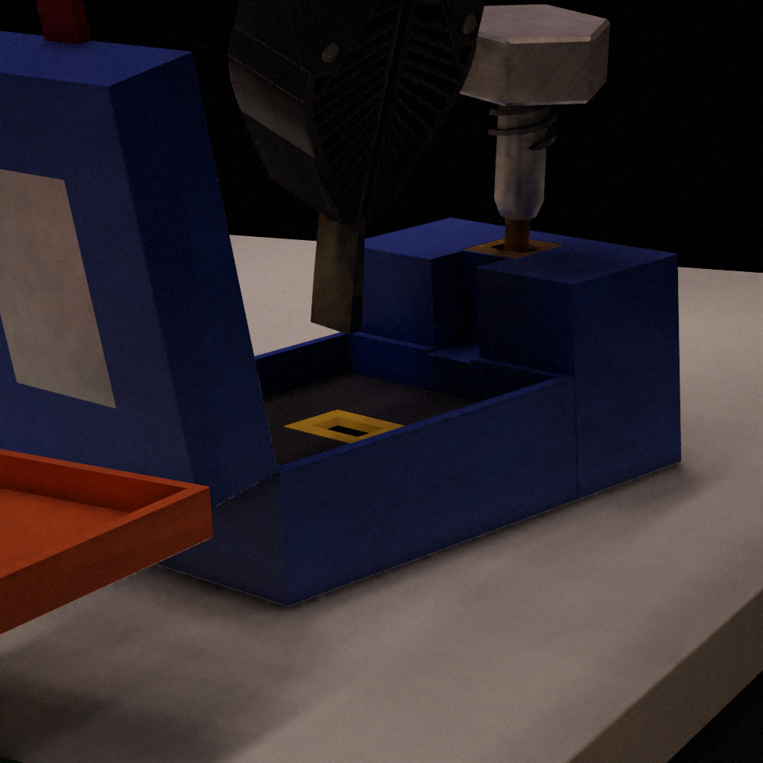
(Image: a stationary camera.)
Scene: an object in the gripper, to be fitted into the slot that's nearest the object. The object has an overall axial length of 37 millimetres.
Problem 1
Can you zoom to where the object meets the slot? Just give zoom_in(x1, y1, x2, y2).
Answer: zoom_in(230, 200, 530, 500)
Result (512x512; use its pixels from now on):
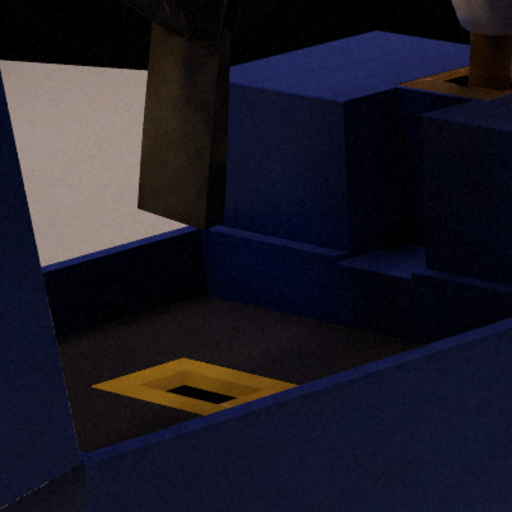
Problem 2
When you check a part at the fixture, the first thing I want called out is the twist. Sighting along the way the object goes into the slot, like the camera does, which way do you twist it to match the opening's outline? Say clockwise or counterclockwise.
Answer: clockwise
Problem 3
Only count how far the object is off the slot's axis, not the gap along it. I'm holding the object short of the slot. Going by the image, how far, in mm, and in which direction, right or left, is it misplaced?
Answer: 1.5 mm, left
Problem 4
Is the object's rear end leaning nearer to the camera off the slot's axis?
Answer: yes
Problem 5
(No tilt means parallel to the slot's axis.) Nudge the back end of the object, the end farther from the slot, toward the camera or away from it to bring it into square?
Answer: Away from it
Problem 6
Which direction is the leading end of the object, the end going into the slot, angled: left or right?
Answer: left
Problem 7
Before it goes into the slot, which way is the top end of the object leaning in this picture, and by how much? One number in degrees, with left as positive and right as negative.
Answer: -6°
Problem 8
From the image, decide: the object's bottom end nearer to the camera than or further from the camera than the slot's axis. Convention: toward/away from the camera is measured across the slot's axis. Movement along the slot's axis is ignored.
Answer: nearer
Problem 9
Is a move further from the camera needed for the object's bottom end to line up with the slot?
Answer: yes
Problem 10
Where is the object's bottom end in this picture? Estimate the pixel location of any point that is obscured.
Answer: (180, 215)
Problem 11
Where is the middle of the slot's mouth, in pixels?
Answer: (200, 387)
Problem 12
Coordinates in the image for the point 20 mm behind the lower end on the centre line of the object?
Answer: (188, 75)
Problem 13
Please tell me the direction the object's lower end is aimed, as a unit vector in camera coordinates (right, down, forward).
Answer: [-0.06, 0.92, 0.38]
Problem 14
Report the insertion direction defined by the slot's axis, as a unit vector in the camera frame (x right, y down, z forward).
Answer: [0.05, 0.96, 0.26]
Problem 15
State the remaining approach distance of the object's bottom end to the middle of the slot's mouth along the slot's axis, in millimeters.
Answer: 24.5 mm
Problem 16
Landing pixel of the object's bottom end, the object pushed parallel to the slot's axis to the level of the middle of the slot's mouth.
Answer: (189, 390)
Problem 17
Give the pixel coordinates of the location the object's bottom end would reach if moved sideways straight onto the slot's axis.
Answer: (191, 213)
